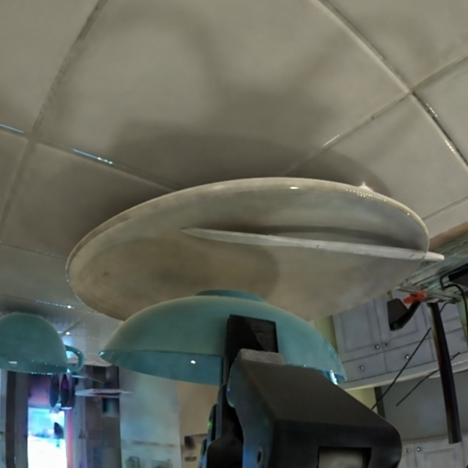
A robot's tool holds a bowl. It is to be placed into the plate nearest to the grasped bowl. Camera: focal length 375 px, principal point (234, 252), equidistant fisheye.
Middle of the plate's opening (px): (250, 289)
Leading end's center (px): (229, 302)
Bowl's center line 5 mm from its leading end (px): (228, 310)
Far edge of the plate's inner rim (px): (250, 329)
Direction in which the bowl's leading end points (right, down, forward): [0.09, -0.90, 0.42]
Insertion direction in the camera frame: [-0.08, -0.90, 0.43]
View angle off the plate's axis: 71°
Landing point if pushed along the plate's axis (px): (228, 295)
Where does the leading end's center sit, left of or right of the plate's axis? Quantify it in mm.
Left, 13.8 mm
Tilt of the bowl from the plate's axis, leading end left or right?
Right
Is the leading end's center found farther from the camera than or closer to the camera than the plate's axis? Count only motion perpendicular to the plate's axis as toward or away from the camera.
Farther
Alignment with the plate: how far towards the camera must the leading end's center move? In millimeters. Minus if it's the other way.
+8.1
